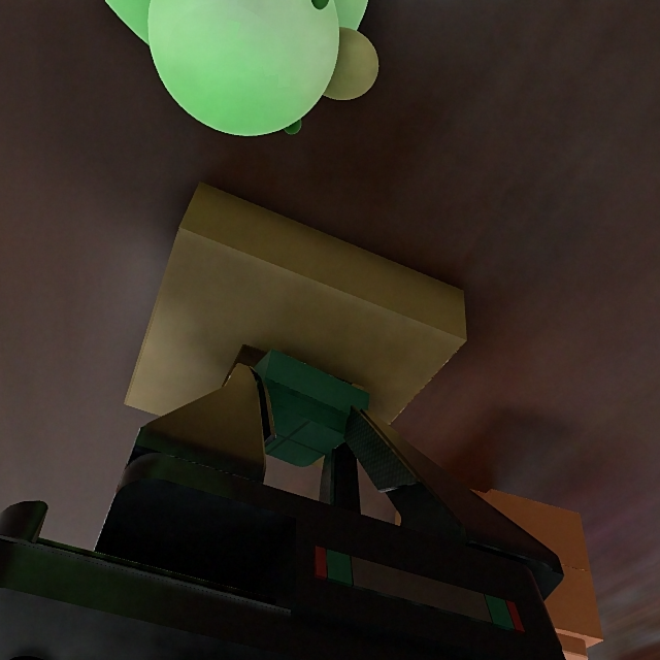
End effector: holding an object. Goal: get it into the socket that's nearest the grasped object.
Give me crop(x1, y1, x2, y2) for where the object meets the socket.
crop(90, 180, 450, 540)
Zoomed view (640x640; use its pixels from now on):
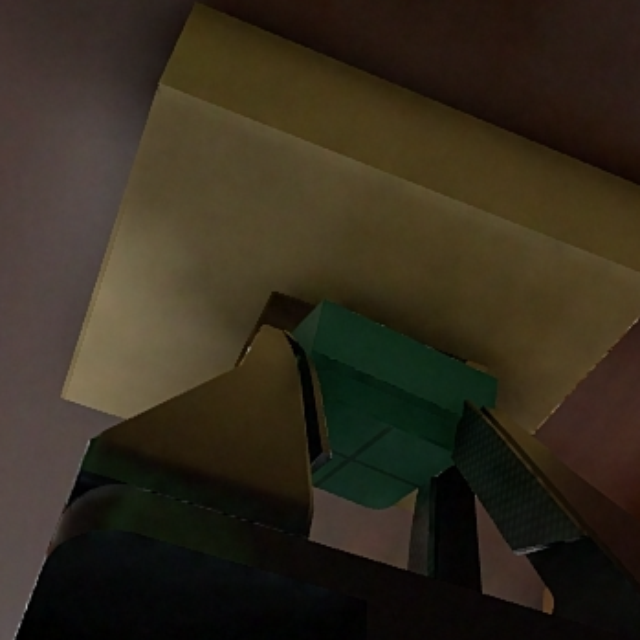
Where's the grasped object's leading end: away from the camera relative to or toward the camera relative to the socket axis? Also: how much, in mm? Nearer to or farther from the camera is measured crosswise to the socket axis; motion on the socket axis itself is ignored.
toward, 6 mm
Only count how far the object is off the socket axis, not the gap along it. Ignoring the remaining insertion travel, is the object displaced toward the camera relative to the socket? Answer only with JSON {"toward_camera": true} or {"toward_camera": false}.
{"toward_camera": true}
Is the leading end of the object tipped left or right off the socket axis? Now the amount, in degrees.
right, 0.4 degrees
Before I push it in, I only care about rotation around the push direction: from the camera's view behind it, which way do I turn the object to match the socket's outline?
Counterclockwise
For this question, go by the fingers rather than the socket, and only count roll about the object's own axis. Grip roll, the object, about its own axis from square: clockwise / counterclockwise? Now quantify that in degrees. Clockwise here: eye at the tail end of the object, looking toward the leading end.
clockwise, 8.3 degrees
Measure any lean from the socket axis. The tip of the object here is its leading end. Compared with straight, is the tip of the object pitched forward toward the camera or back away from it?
The tip is pitched forward toward the camera.
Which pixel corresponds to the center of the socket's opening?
(343, 391)
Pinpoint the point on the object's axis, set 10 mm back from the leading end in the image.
(354, 435)
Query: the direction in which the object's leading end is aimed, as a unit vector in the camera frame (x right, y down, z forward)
[0.13, -0.77, 0.63]
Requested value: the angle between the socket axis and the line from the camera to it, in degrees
53.5 degrees
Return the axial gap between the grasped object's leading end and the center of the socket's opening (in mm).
2 mm
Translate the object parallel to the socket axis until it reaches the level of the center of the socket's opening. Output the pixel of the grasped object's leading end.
(366, 372)
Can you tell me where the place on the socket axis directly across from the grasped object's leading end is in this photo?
(341, 401)
